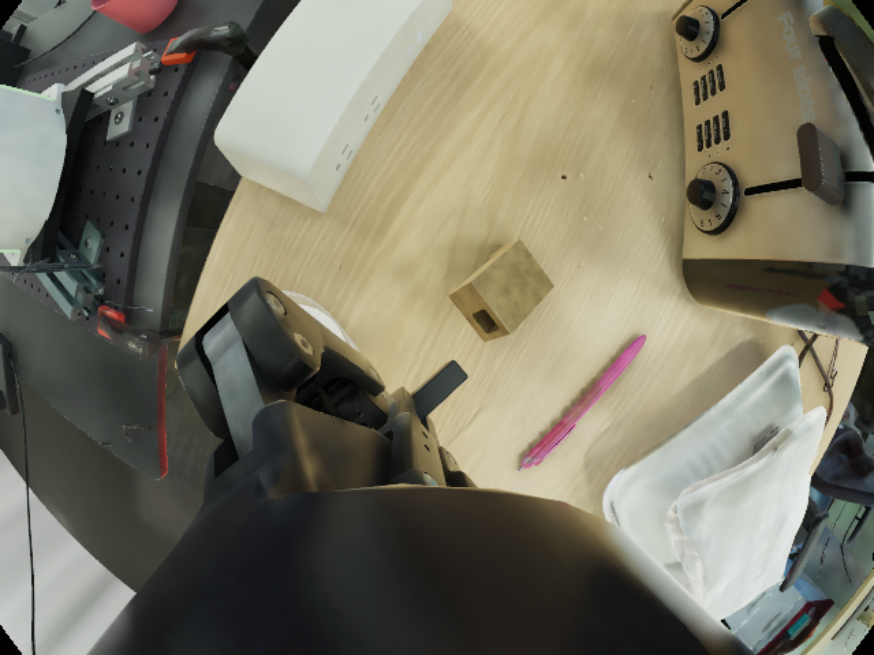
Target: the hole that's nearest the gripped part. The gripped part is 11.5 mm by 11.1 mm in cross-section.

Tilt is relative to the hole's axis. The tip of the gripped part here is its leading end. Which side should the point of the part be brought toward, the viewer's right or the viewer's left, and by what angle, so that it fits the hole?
The viewer's left, 3°

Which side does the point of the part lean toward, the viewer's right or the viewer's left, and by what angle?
The viewer's right, 3°

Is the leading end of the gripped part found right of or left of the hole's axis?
right

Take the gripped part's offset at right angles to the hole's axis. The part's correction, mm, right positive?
-7 mm

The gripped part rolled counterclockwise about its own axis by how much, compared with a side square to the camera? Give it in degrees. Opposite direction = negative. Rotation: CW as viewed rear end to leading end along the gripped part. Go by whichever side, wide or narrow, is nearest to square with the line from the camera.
-8

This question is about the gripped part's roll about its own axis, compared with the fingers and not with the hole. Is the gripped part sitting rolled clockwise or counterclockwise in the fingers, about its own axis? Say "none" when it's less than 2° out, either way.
counterclockwise

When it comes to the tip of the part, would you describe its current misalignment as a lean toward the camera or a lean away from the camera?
Toward

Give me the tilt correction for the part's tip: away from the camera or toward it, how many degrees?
Away from the camera, 5°
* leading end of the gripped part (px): (458, 368)
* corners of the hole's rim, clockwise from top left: (471, 314), (484, 308), (500, 329), (486, 334)
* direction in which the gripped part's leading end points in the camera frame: [0.71, -0.60, 0.35]
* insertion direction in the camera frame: [0.66, -0.60, 0.44]
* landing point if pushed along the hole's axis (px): (495, 331)
